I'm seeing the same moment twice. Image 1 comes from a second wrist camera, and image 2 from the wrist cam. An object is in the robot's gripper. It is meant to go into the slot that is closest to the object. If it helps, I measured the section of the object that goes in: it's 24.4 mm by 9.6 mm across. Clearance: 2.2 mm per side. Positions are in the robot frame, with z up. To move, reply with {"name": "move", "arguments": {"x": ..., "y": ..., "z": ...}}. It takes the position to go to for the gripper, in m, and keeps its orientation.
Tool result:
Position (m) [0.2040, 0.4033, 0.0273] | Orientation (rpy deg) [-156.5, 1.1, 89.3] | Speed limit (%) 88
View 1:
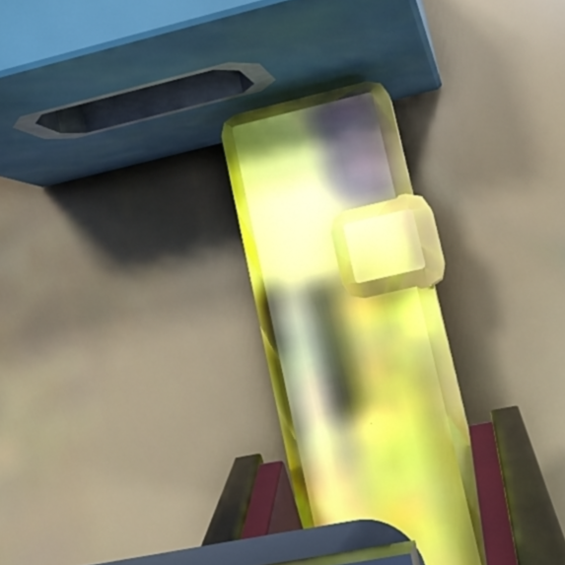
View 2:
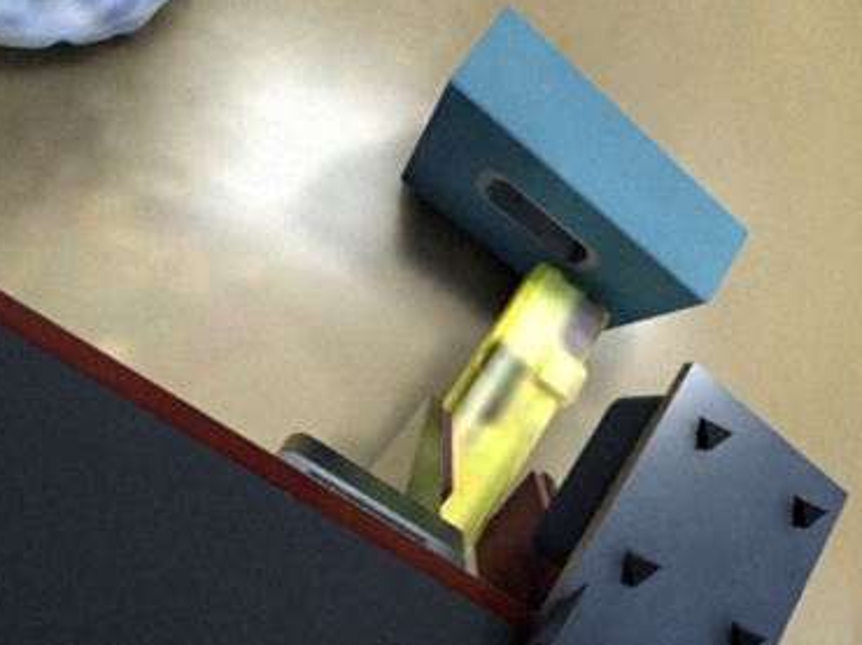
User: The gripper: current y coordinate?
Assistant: 0.4033
